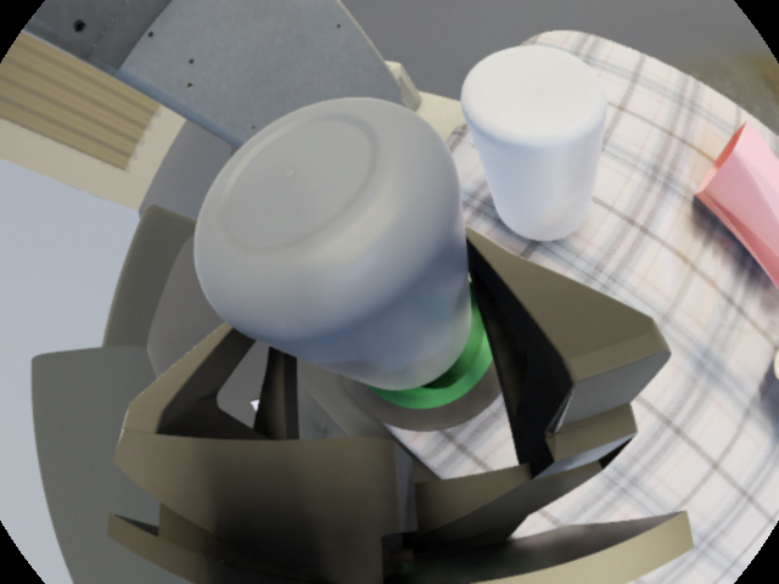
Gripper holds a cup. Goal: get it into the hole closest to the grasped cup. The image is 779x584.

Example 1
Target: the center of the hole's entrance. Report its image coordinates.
(415, 325)
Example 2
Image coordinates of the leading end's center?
(397, 316)
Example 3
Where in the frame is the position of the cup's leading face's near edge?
(468, 337)
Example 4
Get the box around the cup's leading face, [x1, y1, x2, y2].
[331, 252, 471, 390]
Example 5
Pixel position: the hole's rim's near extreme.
(482, 341)
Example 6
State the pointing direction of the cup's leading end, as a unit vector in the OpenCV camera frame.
[0.25, 0.37, 0.90]
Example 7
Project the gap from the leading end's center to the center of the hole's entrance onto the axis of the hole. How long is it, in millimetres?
16.9 mm
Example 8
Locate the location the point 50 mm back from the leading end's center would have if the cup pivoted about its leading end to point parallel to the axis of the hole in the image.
(338, 300)
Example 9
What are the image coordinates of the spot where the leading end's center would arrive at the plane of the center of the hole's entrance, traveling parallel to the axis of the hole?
(411, 320)
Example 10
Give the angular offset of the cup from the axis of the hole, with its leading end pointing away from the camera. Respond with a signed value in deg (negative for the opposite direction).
+9
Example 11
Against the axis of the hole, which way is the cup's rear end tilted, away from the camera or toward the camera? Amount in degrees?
toward, 9°
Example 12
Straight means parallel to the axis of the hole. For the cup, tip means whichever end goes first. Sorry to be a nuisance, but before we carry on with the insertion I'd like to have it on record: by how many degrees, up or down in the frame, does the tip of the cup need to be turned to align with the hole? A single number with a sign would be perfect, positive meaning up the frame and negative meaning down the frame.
+13°
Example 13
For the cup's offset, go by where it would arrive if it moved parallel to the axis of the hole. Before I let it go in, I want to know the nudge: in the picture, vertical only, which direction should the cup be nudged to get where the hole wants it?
Down
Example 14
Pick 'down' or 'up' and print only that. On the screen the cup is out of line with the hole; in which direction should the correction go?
down
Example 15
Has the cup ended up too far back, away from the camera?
Yes
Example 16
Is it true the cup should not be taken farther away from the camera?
Yes
